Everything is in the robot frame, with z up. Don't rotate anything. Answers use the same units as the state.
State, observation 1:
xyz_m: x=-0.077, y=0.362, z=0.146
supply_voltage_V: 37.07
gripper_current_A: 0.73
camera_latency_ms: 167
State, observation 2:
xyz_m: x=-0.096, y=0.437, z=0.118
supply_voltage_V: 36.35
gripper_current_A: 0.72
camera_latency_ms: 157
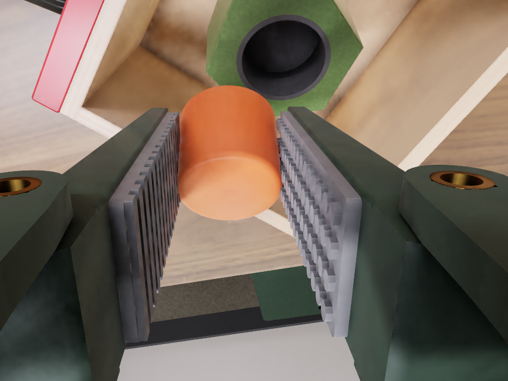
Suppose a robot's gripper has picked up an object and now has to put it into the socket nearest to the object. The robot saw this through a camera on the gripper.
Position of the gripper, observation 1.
x=-0.077, y=0.362, z=0.146
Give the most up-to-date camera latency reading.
157 ms
